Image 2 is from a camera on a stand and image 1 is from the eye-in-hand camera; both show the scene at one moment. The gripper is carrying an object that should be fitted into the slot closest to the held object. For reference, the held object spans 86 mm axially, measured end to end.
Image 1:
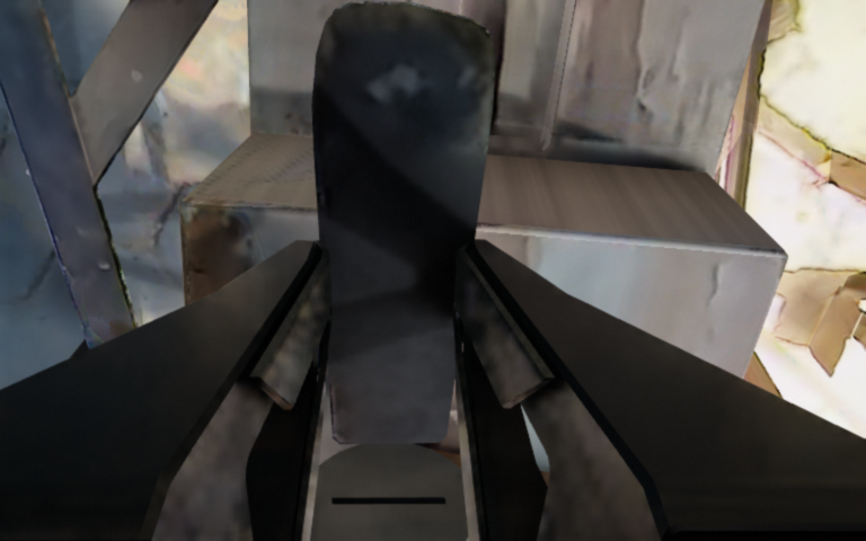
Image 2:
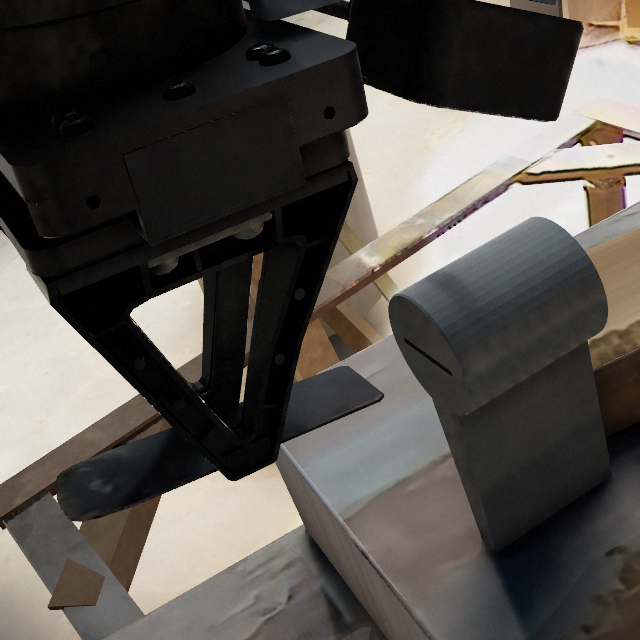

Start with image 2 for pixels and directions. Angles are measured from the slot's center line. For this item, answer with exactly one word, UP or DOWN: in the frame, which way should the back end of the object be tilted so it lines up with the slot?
DOWN

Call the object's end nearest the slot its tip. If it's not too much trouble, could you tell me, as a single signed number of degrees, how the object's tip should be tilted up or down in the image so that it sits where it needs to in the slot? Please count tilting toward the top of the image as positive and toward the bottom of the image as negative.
+8°

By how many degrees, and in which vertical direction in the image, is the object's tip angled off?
8° down

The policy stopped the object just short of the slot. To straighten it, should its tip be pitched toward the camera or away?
Its tip should be pitched toward the camera.

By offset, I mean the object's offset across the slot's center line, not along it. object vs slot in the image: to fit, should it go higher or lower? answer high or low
low

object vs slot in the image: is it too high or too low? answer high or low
high

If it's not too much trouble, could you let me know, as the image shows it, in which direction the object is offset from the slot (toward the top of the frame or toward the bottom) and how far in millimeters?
Toward the top of the frame, 3 mm

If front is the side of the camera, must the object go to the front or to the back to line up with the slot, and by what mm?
To the back, 2 mm.
